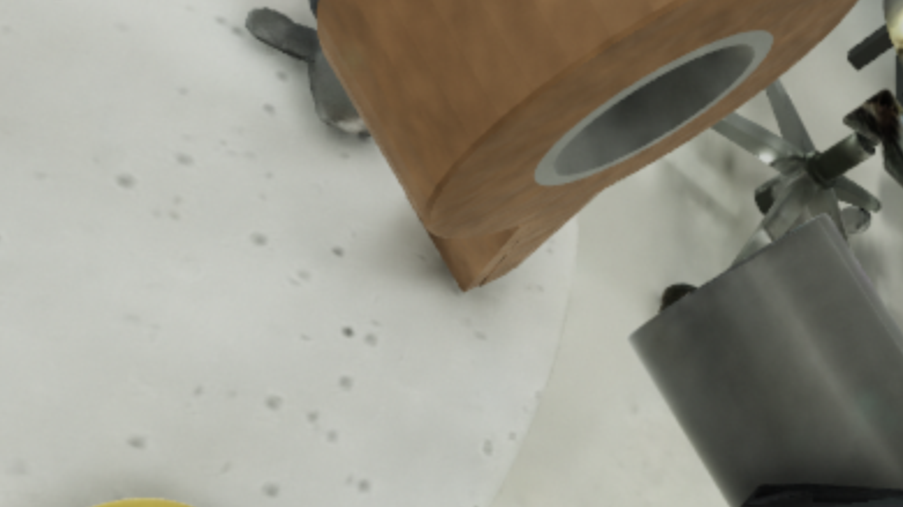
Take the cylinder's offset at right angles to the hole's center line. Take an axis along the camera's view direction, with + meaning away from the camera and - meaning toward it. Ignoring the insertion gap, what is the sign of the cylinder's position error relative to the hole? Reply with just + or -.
-
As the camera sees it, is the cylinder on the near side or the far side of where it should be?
the near side
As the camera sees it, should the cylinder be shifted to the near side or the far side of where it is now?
the far side
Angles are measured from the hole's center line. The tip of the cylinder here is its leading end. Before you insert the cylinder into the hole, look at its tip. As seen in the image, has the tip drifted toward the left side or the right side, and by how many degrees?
The left side, 2 degrees
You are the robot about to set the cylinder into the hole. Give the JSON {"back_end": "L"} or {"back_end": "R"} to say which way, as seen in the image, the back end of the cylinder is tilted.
{"back_end": "R"}
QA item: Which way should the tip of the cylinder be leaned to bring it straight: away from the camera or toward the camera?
The tip should be leaned 3° toward the camera.
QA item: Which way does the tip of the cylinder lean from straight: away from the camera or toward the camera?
The tip leans 3° away from the camera.
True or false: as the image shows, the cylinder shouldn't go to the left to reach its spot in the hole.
True
